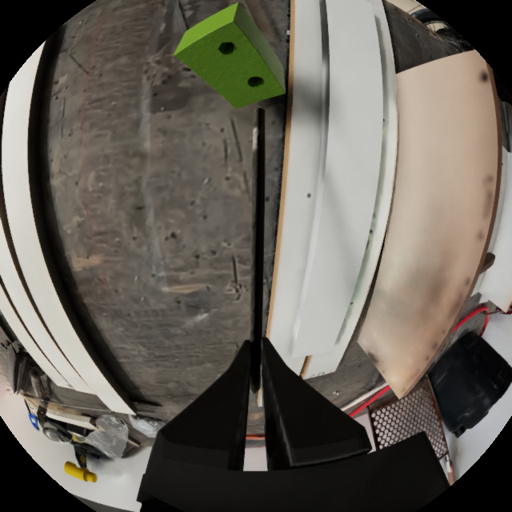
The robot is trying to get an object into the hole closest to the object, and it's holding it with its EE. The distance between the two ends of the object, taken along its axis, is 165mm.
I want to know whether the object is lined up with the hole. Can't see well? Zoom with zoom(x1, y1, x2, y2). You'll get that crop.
zoom(210, 50, 320, 160)
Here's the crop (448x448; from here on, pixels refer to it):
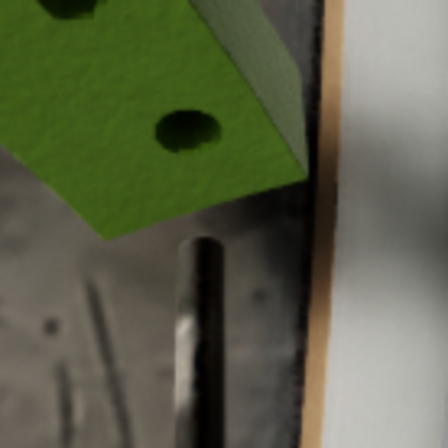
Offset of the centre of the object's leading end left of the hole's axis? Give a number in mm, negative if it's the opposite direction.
-2.5
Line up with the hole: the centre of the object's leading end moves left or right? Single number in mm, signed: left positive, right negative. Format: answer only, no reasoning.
+2.5
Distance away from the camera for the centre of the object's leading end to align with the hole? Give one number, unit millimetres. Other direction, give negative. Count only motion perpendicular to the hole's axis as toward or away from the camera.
-6.2
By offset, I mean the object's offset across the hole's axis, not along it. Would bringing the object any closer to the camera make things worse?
No
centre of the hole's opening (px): (188, 132)
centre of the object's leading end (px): (201, 250)
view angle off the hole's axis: 41 degrees
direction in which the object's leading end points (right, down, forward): [0.01, -1.00, -0.01]
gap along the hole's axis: 21.1 mm
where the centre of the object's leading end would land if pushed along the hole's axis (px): (203, 159)
